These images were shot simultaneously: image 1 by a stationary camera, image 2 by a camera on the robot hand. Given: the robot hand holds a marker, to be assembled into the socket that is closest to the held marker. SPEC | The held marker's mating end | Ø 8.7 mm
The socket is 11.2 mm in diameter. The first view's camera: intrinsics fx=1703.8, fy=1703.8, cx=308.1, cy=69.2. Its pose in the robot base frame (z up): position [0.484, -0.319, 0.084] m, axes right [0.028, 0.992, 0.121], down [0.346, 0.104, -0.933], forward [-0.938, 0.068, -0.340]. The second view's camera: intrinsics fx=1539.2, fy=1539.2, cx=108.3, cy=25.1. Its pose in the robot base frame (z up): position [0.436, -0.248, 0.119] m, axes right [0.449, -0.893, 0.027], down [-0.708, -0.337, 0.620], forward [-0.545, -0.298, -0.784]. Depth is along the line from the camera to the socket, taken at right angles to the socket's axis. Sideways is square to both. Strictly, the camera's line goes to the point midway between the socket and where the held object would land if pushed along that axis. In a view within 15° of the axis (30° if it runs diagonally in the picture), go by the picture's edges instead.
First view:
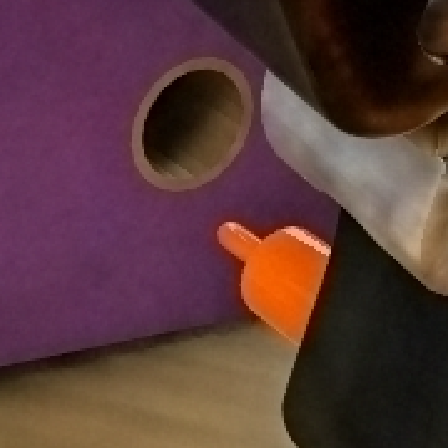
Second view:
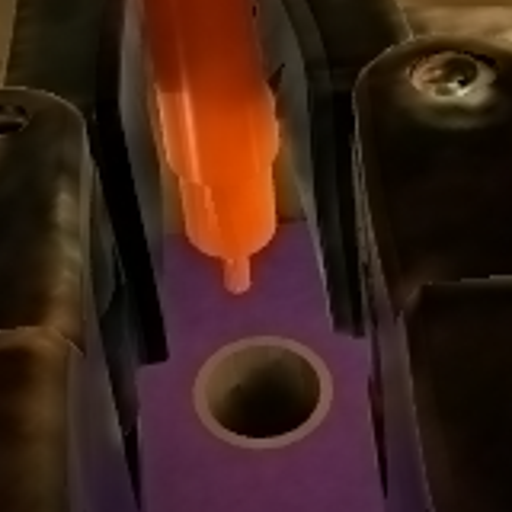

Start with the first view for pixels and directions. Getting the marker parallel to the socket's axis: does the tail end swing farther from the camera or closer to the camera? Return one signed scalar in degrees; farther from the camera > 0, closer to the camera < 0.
1

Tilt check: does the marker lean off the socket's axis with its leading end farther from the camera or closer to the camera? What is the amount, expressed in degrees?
farther, 1°

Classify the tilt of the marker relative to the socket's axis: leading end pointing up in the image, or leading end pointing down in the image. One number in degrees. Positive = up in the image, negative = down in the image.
-1

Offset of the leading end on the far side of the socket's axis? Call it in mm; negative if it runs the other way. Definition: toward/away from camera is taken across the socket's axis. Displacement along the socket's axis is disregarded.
6

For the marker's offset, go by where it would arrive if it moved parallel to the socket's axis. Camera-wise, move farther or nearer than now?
Nearer

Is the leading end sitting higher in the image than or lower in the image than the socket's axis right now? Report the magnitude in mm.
lower, 6 mm

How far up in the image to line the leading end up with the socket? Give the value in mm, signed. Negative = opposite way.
6

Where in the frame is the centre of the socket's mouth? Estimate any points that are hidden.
[193, 124]

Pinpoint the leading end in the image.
[223, 229]

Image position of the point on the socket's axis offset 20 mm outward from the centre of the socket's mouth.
[323, 210]

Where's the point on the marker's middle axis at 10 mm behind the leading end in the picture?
[286, 273]

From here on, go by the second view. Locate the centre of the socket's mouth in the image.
[262, 390]

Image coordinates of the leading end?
[238, 289]

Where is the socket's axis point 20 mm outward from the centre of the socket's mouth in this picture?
[241, 249]

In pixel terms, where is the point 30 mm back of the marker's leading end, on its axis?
[206, 64]

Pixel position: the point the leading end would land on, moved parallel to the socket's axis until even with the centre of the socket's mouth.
[243, 322]

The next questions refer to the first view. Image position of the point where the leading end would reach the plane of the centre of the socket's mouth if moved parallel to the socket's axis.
[193, 207]
